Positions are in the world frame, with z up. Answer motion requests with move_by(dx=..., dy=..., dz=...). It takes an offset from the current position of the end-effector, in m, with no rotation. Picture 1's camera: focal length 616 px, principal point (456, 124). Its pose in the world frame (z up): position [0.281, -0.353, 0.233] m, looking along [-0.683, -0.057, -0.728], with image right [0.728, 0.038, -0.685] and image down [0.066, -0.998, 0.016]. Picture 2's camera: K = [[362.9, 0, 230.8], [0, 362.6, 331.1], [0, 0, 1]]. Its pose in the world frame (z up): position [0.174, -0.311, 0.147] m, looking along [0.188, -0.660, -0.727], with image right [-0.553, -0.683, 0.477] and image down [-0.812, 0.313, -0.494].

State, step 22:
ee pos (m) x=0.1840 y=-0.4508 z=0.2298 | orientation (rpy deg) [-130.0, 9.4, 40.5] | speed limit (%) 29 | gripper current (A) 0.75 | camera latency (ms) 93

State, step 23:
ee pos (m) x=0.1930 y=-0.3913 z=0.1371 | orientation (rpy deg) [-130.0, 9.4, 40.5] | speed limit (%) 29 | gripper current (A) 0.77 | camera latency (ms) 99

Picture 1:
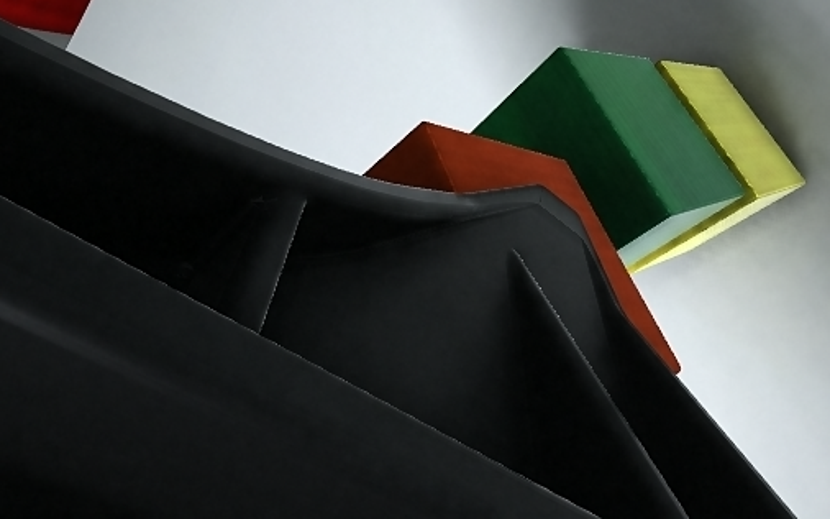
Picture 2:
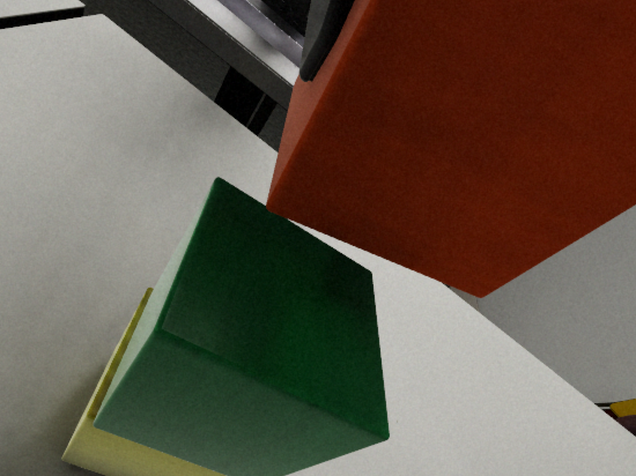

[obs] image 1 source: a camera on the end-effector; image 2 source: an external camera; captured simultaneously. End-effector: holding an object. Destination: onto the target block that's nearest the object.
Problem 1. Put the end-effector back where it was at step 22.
move_by(dx=-0.0090, dy=-0.0595, dz=0.0927)
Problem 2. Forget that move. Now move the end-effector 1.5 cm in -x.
move_by(dx=-0.0150, dy=0.0000, dz=0.0000)
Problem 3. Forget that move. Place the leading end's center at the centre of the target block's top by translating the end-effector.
move_by(dx=-0.0116, dy=0.0268, dz=-0.0179)
